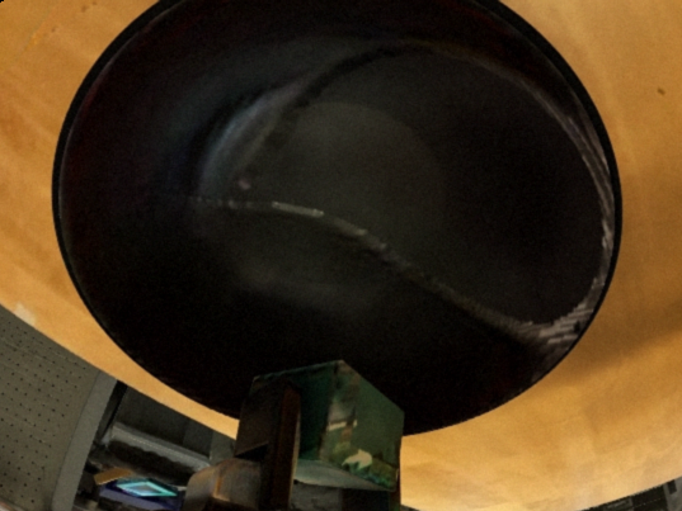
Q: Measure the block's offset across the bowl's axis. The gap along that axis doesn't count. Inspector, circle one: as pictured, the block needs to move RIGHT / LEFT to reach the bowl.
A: Left

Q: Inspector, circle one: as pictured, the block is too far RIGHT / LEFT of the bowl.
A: Right

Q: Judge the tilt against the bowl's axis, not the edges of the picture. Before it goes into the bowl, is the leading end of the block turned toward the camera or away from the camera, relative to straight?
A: toward

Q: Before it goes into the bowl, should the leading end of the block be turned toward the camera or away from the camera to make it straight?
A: away

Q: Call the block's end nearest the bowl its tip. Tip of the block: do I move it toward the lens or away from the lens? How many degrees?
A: Away from the lens, 9°

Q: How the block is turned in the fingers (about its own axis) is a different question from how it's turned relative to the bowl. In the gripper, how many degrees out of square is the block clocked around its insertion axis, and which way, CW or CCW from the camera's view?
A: 8° CW

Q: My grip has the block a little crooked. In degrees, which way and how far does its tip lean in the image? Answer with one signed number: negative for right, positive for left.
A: -6°

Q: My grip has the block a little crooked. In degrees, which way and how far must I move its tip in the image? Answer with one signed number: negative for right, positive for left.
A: 6°

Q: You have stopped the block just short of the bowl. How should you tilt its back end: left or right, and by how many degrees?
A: Right, 6°

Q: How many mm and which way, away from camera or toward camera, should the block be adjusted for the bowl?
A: 33.4 mm toward the camera.

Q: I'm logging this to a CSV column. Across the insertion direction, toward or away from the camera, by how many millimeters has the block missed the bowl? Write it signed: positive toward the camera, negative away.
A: -33.4
